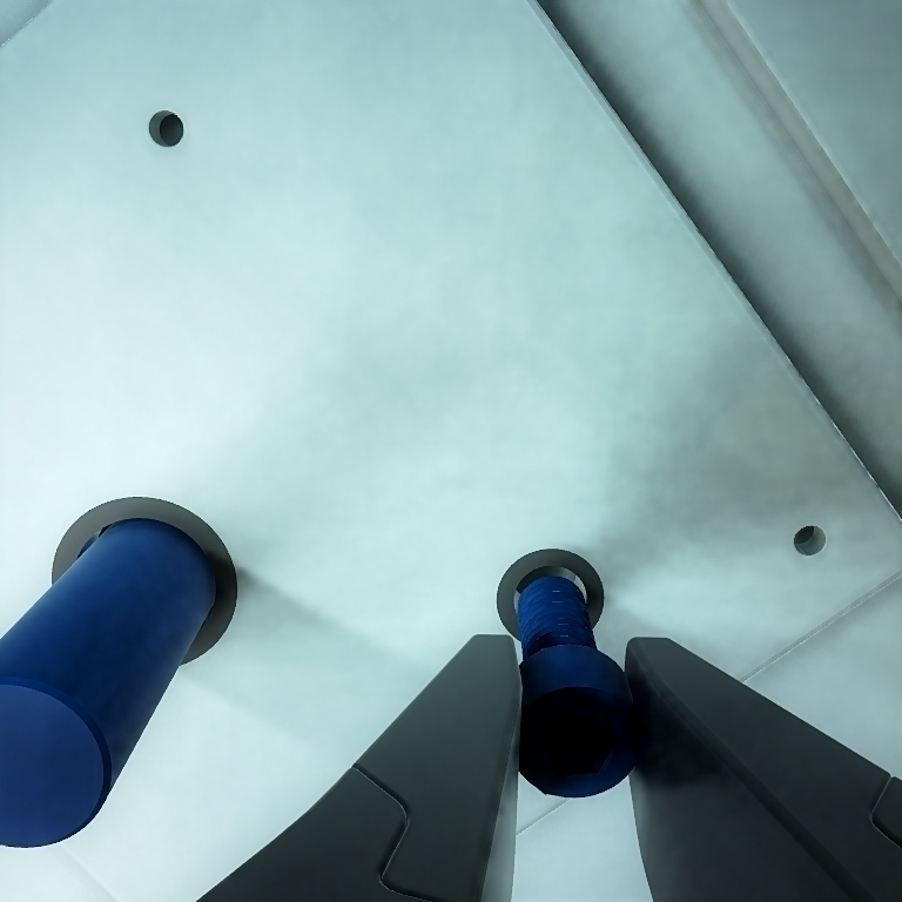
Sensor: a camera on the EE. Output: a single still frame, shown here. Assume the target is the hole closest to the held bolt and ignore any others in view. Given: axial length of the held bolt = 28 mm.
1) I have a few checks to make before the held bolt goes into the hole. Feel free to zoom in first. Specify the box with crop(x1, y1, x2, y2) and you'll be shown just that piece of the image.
crop(400, 520, 670, 790)
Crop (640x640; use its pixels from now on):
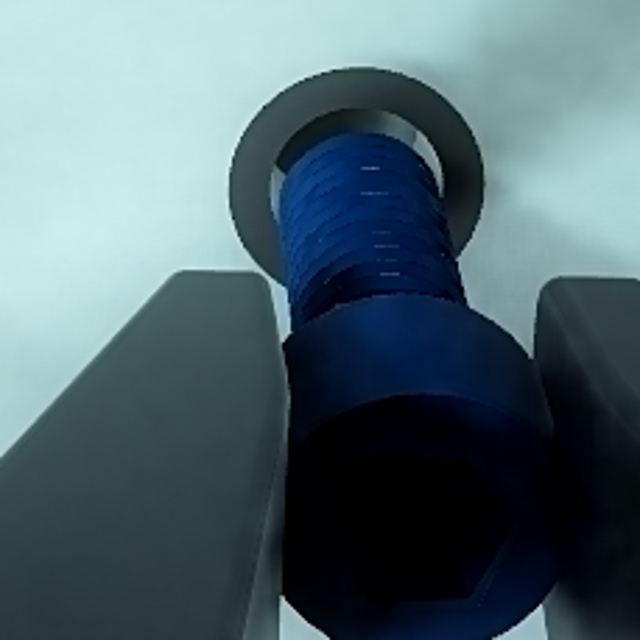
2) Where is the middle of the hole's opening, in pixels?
[356, 188]
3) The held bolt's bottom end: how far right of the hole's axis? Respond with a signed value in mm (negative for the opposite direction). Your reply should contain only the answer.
-0.1
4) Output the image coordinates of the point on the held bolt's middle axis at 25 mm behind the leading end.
[409, 482]
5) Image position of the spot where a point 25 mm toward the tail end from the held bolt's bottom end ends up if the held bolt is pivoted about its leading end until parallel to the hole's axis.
[417, 438]
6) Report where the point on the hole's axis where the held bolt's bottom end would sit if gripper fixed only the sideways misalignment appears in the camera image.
[359, 201]
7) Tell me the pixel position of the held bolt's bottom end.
[357, 198]
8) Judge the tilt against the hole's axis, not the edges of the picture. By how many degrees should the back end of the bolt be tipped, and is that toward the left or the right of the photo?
2°, toward the right.
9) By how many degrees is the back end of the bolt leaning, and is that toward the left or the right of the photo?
2°, toward the left.
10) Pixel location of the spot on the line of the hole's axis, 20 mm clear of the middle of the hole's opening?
[401, 367]
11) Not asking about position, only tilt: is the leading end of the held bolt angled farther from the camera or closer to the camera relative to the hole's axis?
Closer
